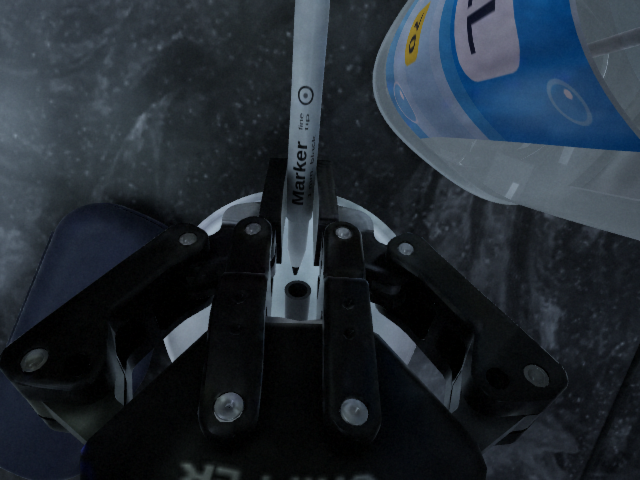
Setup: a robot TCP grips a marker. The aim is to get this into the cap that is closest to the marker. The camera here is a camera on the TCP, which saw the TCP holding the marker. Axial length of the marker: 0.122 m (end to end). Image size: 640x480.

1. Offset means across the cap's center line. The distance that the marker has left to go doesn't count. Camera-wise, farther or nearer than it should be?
Nearer

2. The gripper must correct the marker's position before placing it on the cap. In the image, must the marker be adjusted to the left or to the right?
To the right
